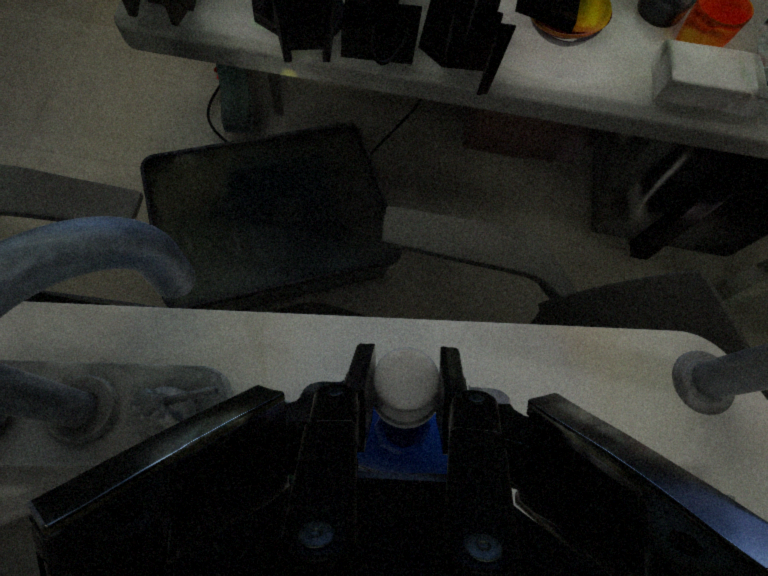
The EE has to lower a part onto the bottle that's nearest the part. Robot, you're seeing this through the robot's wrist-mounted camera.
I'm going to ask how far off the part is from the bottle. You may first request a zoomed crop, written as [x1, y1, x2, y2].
[300, 300, 470, 470]
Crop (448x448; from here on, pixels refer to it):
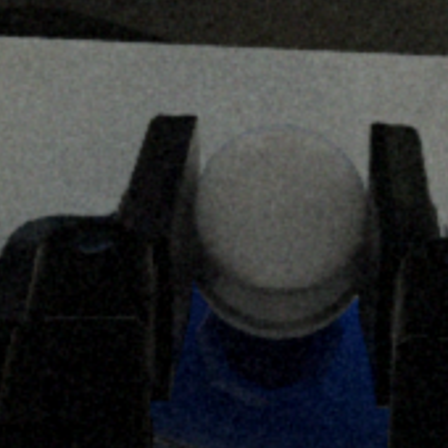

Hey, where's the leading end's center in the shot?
(278, 244)

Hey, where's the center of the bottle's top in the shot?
(274, 328)

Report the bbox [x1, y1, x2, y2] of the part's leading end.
[187, 155, 370, 339]

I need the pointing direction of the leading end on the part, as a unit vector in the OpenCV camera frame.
[0.03, 0.40, 0.91]

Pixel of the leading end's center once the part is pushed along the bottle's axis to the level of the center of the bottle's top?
(266, 257)

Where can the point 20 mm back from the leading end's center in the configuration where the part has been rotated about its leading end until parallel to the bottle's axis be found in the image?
(301, 220)

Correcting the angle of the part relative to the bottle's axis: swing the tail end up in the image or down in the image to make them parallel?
Down

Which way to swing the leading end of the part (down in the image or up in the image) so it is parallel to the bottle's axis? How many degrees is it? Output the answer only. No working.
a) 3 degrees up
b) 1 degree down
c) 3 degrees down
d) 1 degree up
a

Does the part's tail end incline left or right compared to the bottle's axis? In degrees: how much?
Left, 7 degrees

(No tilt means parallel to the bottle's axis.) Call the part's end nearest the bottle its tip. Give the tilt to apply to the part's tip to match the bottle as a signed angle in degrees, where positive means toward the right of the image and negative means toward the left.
-7°

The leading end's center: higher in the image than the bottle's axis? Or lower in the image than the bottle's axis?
Higher

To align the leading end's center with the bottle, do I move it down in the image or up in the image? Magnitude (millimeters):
Down, 10 mm
